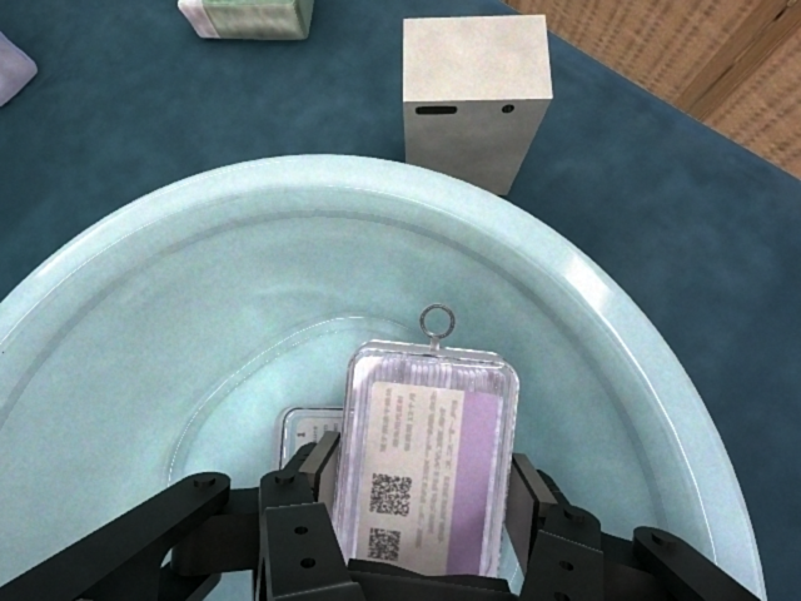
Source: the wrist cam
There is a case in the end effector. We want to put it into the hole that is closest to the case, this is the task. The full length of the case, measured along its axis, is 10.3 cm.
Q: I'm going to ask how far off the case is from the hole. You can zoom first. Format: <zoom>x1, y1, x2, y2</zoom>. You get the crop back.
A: <zoom>210, 40, 630, 460</zoom>
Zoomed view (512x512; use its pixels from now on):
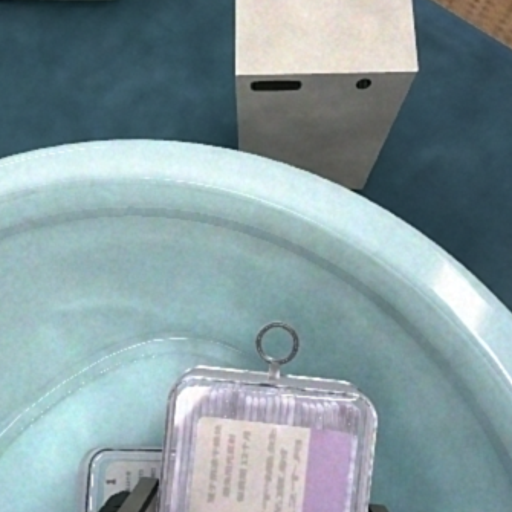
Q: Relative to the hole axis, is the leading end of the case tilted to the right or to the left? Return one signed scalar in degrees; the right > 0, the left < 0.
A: 7
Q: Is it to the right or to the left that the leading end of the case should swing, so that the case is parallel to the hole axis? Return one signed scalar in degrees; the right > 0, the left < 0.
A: -7
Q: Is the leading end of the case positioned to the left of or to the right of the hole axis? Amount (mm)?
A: 0 mm
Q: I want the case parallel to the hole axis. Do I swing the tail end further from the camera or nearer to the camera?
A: nearer
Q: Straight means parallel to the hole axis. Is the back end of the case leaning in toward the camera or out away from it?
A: away
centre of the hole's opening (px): (276, 85)
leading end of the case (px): (279, 321)
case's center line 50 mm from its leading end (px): (261, 494)
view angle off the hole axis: 51 degrees
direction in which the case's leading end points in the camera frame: [0.10, -0.99, -0.02]
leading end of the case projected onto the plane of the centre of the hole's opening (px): (276, 87)
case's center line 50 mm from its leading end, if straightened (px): (281, 508)
